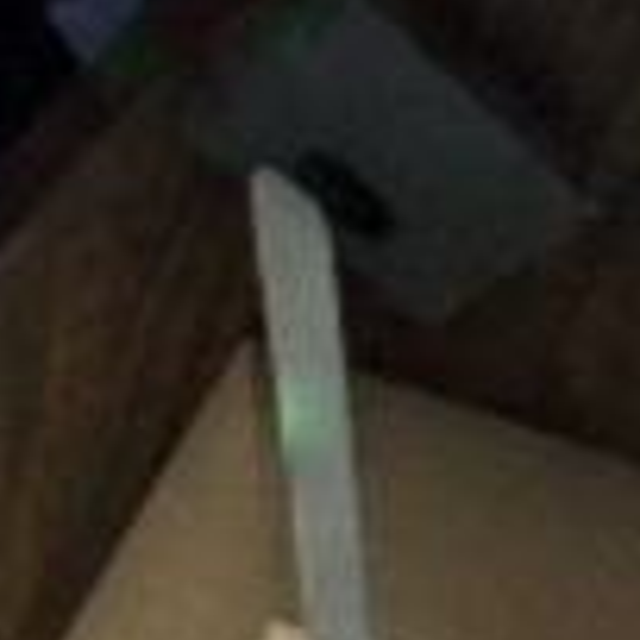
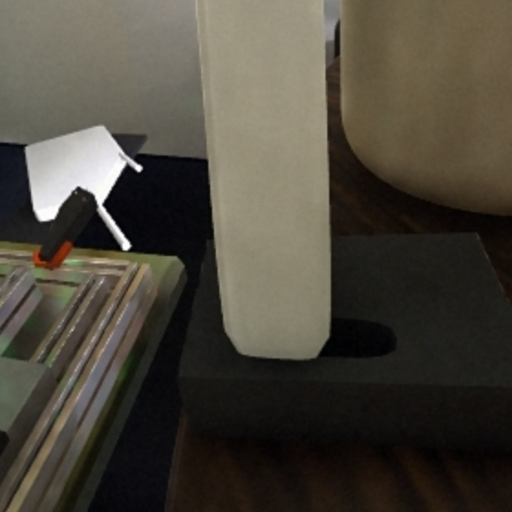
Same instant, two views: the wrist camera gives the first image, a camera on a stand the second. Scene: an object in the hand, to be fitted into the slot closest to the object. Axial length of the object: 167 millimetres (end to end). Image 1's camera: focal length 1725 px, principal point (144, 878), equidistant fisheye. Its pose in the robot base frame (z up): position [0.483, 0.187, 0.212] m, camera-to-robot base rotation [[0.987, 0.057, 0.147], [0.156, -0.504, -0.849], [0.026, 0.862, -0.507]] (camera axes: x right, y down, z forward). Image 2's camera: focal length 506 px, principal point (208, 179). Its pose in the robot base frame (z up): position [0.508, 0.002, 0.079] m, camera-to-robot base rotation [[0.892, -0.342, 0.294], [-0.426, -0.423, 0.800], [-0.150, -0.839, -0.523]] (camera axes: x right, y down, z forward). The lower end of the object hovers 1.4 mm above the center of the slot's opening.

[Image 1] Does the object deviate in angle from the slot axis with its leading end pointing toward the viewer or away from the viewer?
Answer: toward
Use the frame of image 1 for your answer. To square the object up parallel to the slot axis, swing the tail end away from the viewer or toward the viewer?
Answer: toward
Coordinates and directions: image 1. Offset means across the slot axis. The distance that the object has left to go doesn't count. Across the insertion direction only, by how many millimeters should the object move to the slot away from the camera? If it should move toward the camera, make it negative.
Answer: +3.8 mm
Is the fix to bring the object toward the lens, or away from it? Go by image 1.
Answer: Away from the lens, 3.8 mm.
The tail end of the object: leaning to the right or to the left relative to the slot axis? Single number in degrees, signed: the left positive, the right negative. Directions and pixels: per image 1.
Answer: 1
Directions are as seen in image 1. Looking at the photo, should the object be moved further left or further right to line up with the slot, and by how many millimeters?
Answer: Further right, 7.7 mm
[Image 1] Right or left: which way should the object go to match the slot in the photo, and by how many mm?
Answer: Right, 7.7 mm
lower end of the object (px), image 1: (287, 191)
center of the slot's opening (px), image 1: (344, 197)
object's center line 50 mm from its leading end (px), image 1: (318, 460)
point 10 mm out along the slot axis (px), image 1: (352, 241)
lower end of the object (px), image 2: (277, 350)
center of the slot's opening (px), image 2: (328, 336)
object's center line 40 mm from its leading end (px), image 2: (263, 113)
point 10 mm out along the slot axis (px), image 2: (326, 289)
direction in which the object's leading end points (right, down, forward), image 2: [0.11, 0.81, 0.57]
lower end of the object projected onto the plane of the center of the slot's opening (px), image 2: (277, 357)
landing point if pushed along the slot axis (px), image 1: (287, 185)
